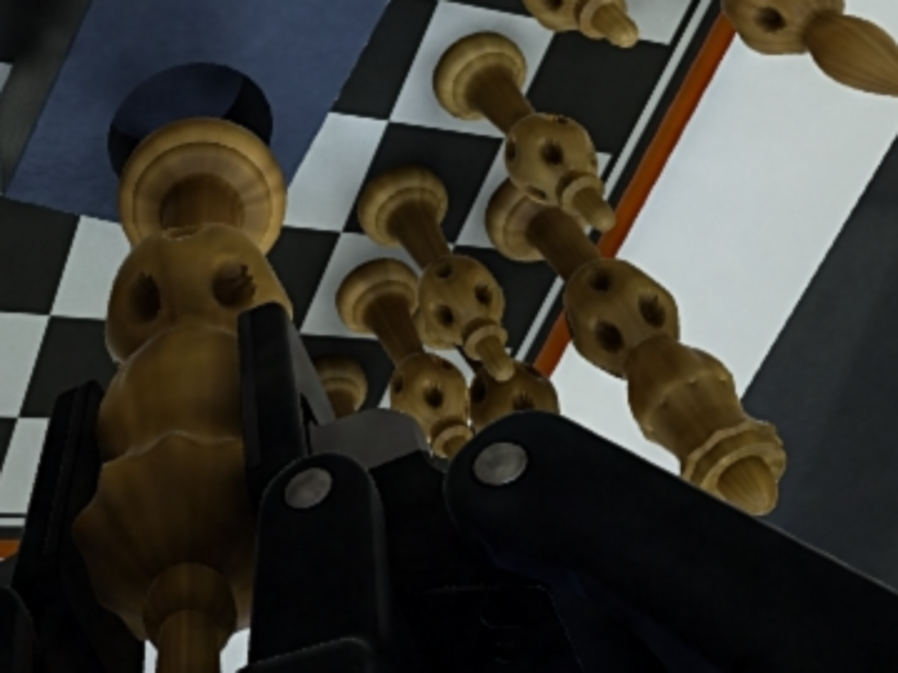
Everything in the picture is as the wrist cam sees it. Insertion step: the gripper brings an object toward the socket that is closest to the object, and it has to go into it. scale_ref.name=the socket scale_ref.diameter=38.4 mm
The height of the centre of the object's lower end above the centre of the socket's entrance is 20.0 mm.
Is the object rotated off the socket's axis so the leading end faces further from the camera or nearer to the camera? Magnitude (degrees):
Further, 17°
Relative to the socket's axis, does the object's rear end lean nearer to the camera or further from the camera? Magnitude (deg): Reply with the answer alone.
Nearer, 17°
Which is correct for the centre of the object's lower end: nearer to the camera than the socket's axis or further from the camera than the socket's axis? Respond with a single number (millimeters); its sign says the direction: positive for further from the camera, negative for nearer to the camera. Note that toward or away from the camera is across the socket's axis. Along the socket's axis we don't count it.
0.3
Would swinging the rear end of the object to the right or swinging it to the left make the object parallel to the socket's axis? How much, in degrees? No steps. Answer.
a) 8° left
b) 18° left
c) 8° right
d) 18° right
c
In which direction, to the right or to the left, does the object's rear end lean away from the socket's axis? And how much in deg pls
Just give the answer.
Left, 8°
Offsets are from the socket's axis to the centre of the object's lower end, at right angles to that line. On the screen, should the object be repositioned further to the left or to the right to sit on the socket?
It should be repositioned further to the right.
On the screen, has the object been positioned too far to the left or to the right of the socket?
It has been positioned too far to the left.
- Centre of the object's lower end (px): (202, 193)
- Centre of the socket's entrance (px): (191, 136)
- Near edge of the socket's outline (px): (167, 68)
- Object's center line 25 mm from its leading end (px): (201, 249)
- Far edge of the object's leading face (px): (225, 267)
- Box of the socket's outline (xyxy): [107, 63, 272, 205]
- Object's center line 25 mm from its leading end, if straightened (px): (230, 273)
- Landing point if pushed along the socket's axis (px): (183, 140)
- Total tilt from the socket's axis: 19°
